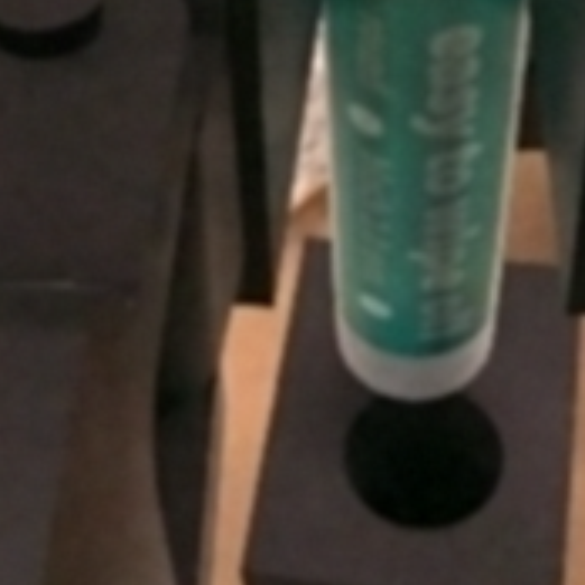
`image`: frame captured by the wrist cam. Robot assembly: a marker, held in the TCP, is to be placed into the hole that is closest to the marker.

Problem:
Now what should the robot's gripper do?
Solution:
Move the marker 2 mm right and 9 mm closer to the camera. Then push it straight in.
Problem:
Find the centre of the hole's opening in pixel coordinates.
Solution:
[423, 455]
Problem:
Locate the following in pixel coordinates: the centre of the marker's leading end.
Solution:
[415, 333]
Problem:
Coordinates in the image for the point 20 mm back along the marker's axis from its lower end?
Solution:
[417, 233]
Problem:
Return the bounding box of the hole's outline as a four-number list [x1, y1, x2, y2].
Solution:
[343, 385, 504, 529]
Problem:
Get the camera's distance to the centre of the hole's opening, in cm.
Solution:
15.6 cm
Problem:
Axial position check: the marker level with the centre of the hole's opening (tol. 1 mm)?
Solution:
No
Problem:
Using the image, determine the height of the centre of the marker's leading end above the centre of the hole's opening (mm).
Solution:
12
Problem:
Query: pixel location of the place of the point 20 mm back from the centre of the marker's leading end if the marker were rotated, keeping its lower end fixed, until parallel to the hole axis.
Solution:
[420, 235]
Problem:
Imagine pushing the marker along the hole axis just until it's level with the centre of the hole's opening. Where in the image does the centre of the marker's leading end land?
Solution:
[412, 382]
